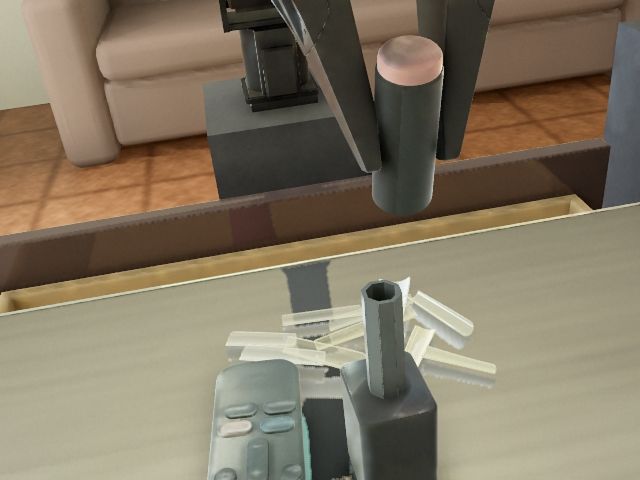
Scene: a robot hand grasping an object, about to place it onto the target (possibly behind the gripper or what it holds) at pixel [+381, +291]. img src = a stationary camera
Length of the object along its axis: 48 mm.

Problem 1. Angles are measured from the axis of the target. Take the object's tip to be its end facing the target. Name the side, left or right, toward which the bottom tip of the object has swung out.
left
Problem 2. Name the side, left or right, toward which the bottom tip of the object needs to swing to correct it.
right
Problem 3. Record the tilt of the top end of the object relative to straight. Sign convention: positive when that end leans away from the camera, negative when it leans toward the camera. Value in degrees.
-18°
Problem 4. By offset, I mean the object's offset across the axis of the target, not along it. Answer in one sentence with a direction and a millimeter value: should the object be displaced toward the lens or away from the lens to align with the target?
It should be displaced 1 mm toward the lens.
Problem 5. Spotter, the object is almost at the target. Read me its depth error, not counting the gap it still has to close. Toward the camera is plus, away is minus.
-1 mm
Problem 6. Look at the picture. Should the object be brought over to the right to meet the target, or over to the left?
left
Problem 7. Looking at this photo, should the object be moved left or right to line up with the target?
It should be moved left.
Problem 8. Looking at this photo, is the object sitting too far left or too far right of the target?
It's sitting too far right.
